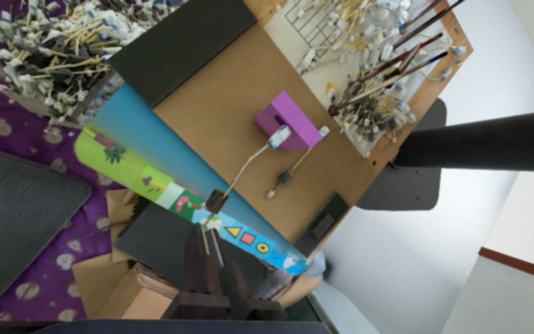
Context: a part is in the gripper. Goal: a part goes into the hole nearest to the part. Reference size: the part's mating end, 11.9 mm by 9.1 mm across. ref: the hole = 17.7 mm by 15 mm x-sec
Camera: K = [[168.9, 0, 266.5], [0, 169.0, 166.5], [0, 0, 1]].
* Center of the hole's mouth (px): (280, 121)
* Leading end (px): (287, 128)
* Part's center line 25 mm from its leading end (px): (272, 144)
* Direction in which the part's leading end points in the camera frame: [0.66, -0.74, 0.16]
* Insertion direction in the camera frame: [0.66, -0.73, 0.15]
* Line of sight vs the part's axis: 66.5°
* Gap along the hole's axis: 2.0 mm
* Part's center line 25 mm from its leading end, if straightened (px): (272, 144)
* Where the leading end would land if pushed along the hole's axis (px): (288, 127)
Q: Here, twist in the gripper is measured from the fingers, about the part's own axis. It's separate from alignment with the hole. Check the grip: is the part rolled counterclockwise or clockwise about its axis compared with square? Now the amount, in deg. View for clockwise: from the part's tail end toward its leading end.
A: Hard to tell from this view: somewhere between 14.0° clockwise and 30.0° counterclockwise. I'd look again from closer, or from another side.
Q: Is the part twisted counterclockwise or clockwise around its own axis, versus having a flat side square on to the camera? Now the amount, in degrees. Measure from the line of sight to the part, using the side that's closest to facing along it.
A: Hard to tell from this view: probably between 47.0° clockwise and 3.0° clockwise. A closer look or another angle would help.
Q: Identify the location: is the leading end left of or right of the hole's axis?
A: Right
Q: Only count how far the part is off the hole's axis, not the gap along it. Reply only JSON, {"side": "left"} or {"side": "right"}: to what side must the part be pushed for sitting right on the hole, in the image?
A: {"side": "left"}
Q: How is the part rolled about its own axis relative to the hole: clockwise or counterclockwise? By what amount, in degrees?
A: Unclear from this view: probably between 41.0° clockwise and 3.0° counterclockwise. A closer look or another angle would help.
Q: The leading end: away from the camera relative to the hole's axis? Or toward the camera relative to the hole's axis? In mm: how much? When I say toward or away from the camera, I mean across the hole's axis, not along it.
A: Hard to tell from this view: somewhere between 7.0 mm toward and 5.0 mm away. A closer look or another angle would help.
